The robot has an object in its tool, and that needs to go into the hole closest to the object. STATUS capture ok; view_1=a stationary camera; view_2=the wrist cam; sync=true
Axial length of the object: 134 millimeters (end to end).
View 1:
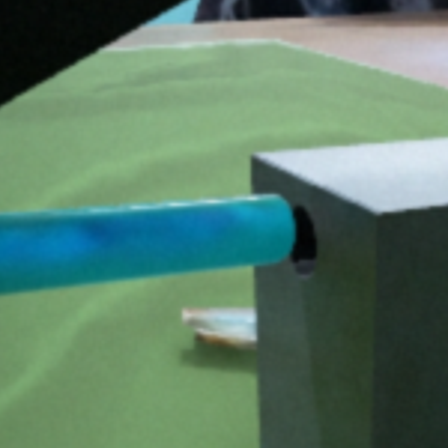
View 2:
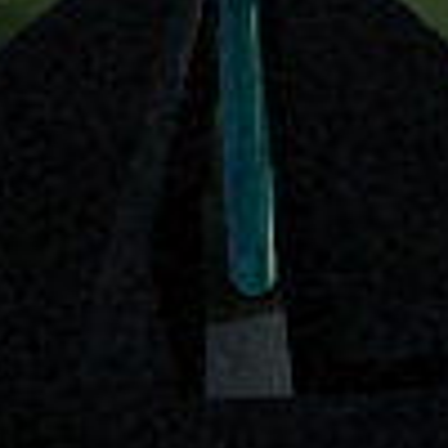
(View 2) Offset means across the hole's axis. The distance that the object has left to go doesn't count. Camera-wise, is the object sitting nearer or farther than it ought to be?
nearer
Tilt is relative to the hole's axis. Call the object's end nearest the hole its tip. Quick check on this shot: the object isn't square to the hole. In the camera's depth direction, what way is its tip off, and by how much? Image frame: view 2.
Away from the camera, 2°
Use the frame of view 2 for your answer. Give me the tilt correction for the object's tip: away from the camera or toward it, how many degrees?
Toward the camera, 2°
